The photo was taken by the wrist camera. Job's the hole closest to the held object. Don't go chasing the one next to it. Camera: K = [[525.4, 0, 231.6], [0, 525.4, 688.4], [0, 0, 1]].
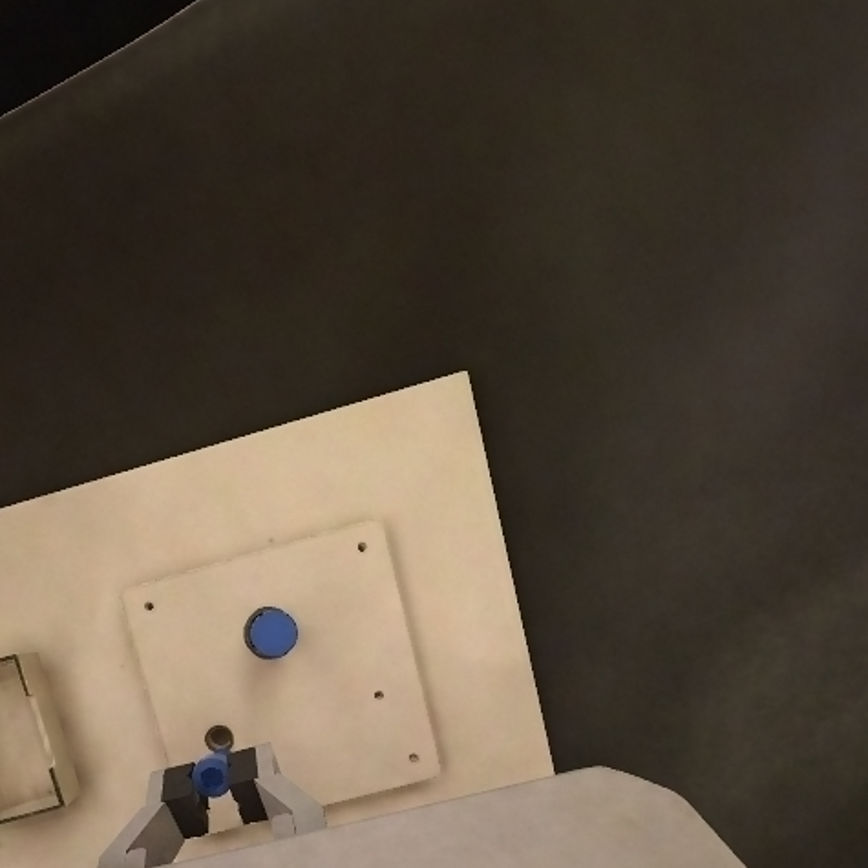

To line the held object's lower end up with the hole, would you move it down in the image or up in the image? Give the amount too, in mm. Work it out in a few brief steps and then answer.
Leading end at (223, 758), hole at (219, 739)
Gap along the axis ≈ 31.6 mm
Pushed straight in, it lands at (227, 741)
Its miss has a component of 1.8 px down in the image
Scale that way ≈ 2.32 px/mm
Offset = 1.8 / 2.32 = 0.8 mm
Answer: Up, 0.8 mm
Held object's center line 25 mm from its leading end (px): (213, 775)
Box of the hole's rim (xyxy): [209, 728, 230, 749]
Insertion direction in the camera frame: [0.04, -0.11, 0.99]
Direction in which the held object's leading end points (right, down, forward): [0.11, -0.08, 0.99]
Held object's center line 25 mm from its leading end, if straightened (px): (219, 777)
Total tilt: 5°
